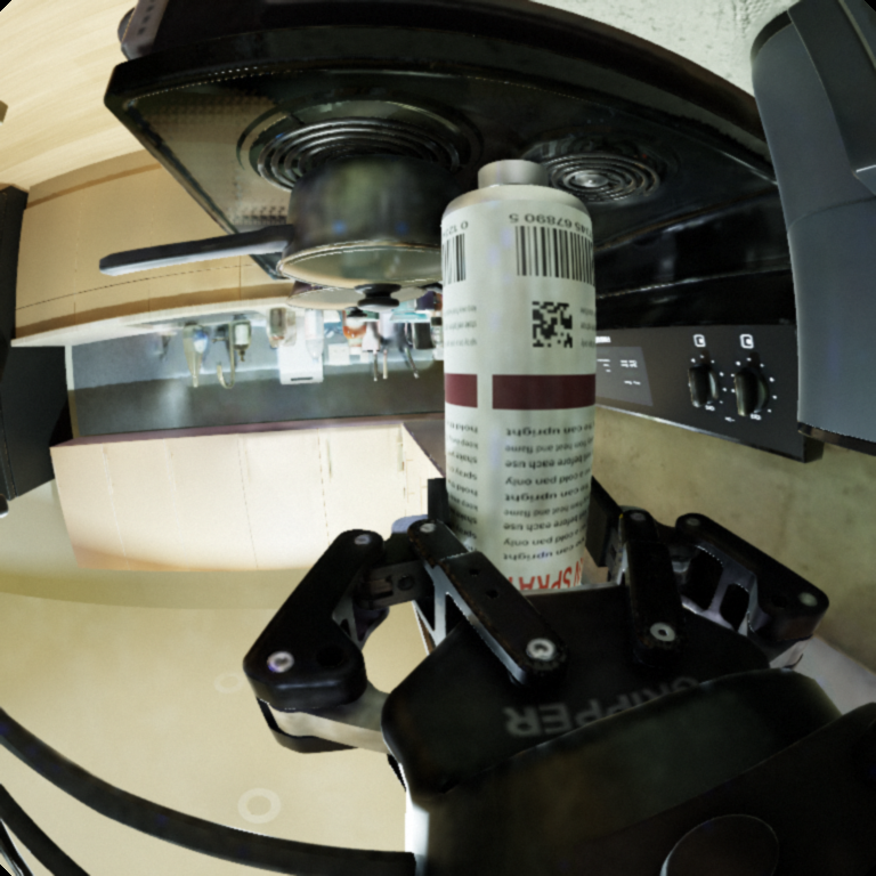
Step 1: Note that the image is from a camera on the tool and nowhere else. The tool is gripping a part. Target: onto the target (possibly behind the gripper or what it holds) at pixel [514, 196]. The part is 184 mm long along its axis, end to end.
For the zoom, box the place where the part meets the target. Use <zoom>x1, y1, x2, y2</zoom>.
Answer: <zoom>320, 110, 650, 440</zoom>
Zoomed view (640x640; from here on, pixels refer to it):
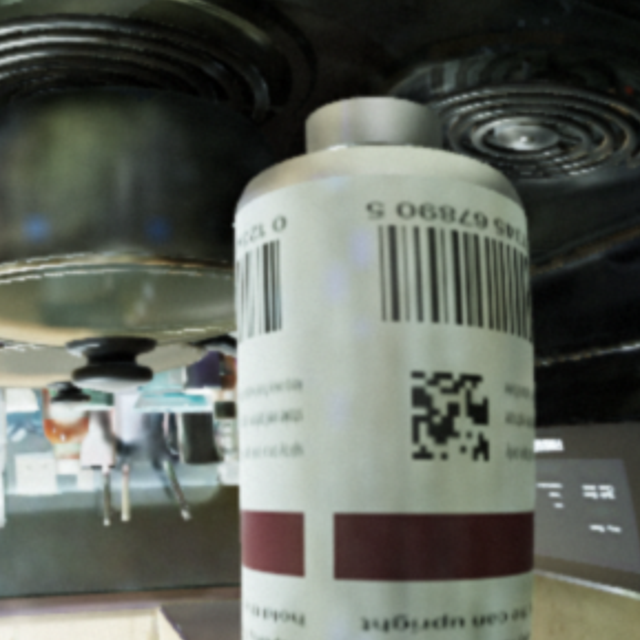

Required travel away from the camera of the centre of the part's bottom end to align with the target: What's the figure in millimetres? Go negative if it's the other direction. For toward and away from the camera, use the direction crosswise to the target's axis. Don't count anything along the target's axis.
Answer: 4.4

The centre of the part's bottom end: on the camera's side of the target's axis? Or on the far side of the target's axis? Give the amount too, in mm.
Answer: 4.4 mm to the camera's side
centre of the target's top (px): [375, 168]
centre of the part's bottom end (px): [378, 194]
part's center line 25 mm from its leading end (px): [384, 322]
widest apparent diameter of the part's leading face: 274 px
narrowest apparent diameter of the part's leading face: 90 px
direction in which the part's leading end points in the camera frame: [-0.02, -0.98, -0.19]
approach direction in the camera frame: [-0.02, -0.98, -0.20]
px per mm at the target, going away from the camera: 1.8
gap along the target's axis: 7.0 mm
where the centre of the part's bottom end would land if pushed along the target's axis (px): [376, 160]
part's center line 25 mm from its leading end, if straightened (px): [384, 322]
